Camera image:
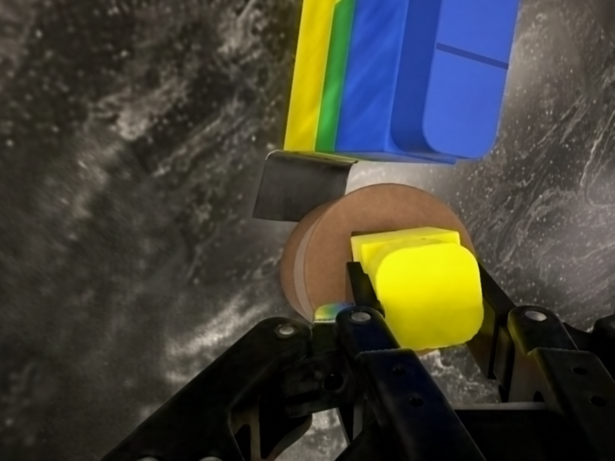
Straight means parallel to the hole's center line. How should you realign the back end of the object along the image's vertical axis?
Tilt it up
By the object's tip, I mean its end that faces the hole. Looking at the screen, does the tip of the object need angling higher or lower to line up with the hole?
Lower
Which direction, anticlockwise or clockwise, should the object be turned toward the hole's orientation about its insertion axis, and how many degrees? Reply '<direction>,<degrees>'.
clockwise,6
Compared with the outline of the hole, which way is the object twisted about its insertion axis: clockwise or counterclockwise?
It's twisted counterclockwise.
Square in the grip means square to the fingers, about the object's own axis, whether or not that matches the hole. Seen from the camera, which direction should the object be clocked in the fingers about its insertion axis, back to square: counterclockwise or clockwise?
clockwise
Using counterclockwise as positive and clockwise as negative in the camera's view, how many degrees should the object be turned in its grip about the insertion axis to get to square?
-7°
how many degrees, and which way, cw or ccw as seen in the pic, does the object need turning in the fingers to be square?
7° cw
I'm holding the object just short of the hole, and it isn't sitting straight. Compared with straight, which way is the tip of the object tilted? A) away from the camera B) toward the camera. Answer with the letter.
A
